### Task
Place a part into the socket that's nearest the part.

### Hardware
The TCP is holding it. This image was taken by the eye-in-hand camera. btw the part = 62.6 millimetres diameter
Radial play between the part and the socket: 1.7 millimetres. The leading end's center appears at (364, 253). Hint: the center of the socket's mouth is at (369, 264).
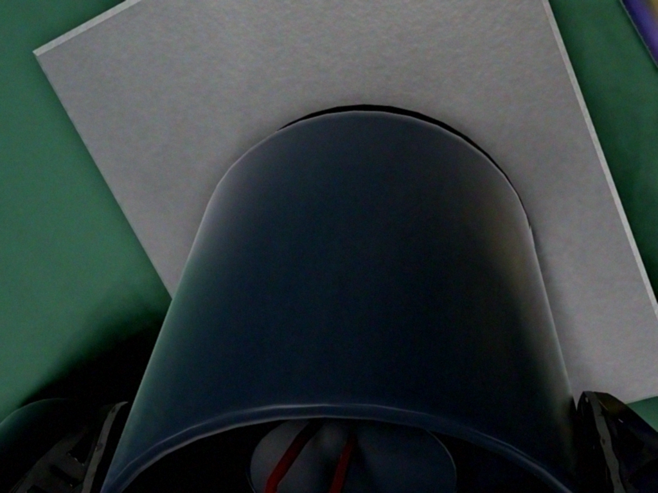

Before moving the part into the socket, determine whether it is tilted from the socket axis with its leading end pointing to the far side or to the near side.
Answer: near side
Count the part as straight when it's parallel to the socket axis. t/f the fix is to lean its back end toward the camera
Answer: true
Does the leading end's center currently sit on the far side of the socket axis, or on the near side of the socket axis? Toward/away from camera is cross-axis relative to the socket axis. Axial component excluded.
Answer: near side
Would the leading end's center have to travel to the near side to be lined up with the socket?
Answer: no
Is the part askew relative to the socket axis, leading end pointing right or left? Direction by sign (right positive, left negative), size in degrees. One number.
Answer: -10
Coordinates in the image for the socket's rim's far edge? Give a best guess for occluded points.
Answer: (322, 389)
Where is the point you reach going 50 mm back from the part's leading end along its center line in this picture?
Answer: (352, 460)
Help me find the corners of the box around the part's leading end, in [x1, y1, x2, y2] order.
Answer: [207, 107, 525, 368]
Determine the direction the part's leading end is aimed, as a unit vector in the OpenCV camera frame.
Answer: [0.07, -0.58, 0.81]
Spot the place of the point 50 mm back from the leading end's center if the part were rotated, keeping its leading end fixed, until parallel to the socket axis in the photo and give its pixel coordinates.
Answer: (308, 397)
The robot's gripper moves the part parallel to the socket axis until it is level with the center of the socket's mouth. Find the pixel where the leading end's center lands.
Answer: (369, 239)
